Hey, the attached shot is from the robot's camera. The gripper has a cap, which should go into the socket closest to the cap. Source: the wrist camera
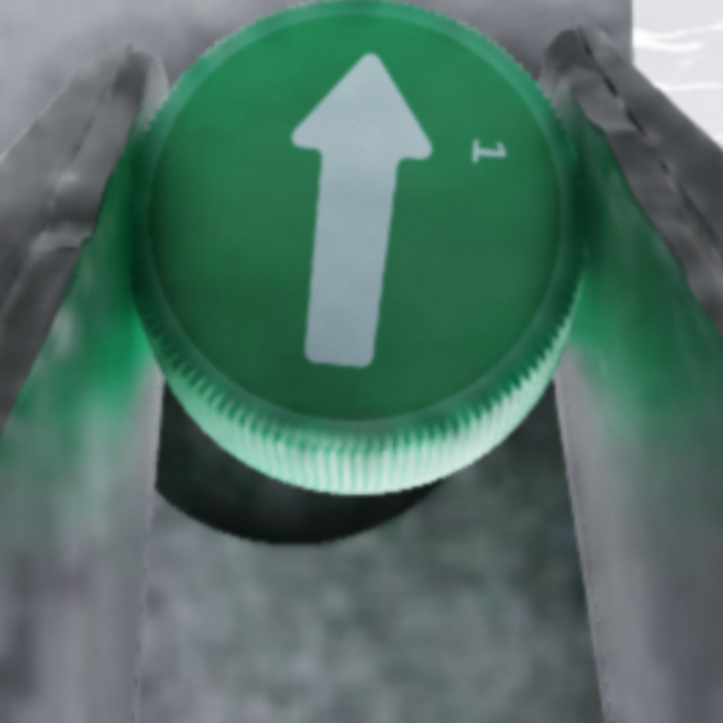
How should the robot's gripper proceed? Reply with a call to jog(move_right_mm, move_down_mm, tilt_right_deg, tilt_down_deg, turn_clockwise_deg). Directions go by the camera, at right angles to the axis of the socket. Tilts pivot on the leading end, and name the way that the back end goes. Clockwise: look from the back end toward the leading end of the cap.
jog(-5.1, 0.5, 0, 5, 0)
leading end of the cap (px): (358, 264)
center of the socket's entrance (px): (295, 317)
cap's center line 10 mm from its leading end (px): (355, 220)
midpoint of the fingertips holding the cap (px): (349, 6)
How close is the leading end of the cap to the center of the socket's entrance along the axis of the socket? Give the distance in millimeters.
Can't tell exactly from nearly end-on: about 9 to 26 mm. A look from the side would help.
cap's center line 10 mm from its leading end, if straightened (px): (356, 235)
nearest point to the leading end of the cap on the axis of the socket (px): (283, 272)
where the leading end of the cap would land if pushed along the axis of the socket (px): (361, 310)
